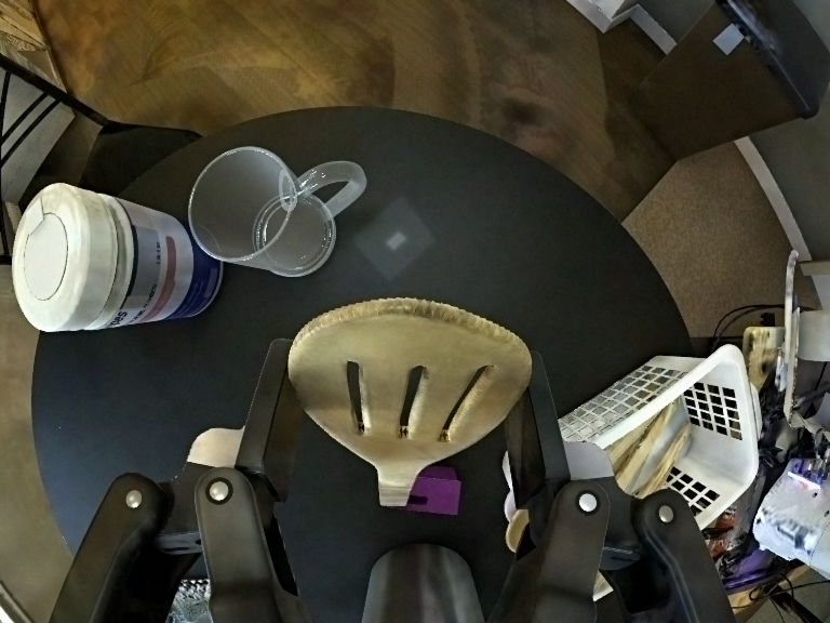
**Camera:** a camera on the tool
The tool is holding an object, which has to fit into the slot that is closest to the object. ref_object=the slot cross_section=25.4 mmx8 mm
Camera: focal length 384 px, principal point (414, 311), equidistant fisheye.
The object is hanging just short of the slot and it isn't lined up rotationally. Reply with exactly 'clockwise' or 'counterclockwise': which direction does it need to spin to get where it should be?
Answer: clockwise

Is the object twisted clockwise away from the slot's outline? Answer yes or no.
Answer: No

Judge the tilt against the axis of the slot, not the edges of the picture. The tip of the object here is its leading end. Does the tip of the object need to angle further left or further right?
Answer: Further right

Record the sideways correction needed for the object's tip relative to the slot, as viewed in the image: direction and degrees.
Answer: Right, 6°

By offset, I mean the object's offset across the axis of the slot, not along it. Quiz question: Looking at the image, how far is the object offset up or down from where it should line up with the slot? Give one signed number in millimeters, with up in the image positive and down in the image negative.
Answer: -2.5 mm

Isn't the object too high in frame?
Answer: No

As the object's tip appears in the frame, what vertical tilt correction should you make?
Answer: Tip tilted up

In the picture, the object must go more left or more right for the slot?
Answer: More right

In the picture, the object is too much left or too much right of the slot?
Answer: Too much left

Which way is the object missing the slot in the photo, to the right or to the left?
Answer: It's missing it to the left.
